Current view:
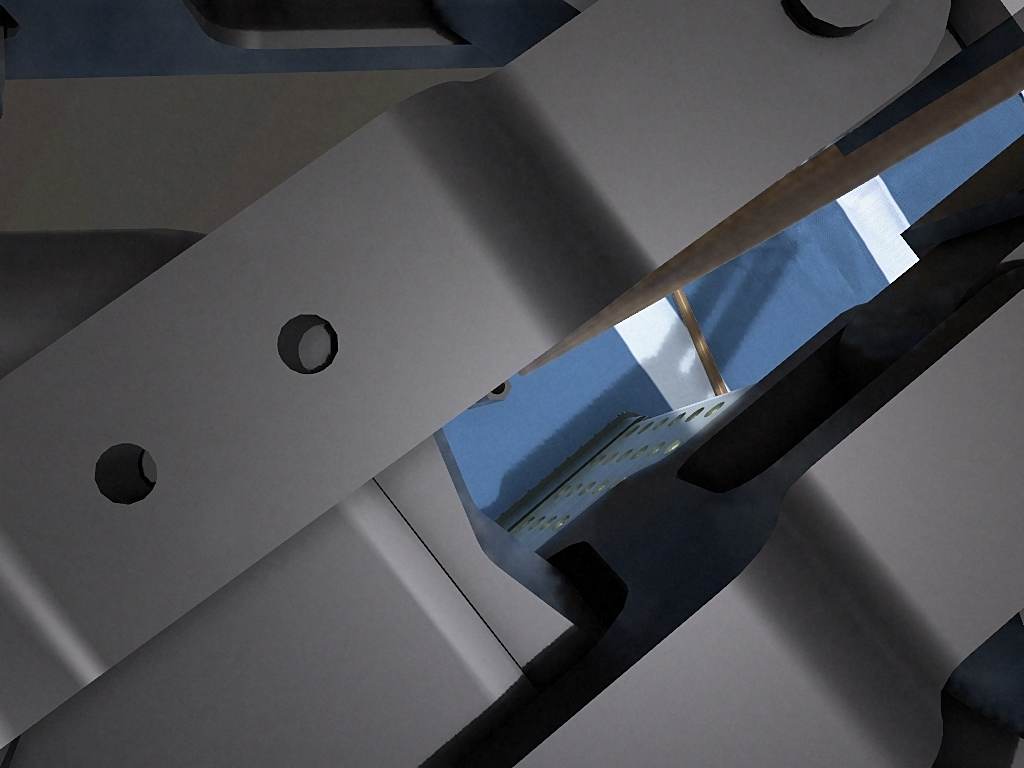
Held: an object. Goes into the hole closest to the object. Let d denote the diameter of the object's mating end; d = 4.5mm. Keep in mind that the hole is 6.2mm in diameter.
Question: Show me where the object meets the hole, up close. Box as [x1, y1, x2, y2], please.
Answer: [460, 330, 570, 440]
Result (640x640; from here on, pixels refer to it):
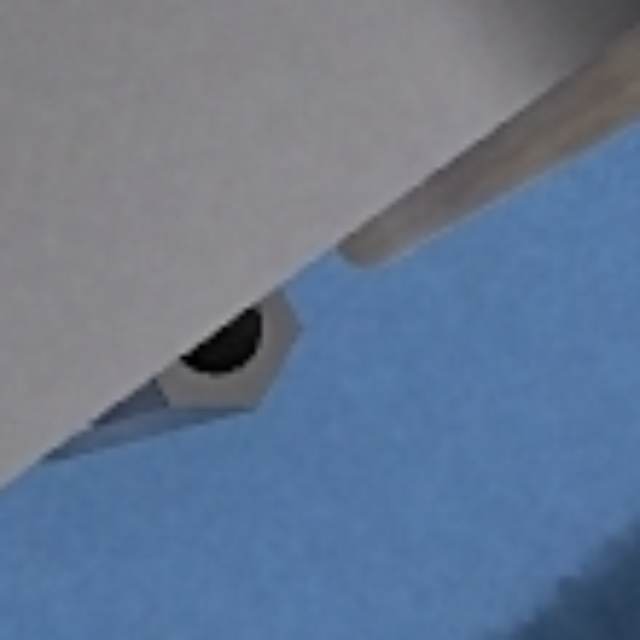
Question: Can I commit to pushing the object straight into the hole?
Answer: Not yet. Tilt the object's rear end 3.7° toward the bottom of the picture and 2.4° further from the camera, pivoting on its leading end. Shift the object 1.9 mm toward the bottom of the picture. Then slide it straight in.
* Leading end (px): (357, 243)
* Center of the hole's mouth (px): (214, 325)
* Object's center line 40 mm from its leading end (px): (546, 121)
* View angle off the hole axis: 16.2°
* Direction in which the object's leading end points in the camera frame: [-0.22, 0.14, 0.97]
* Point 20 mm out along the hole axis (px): (304, 296)
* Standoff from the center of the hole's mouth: 34.3 mm
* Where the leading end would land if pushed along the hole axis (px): (198, 298)
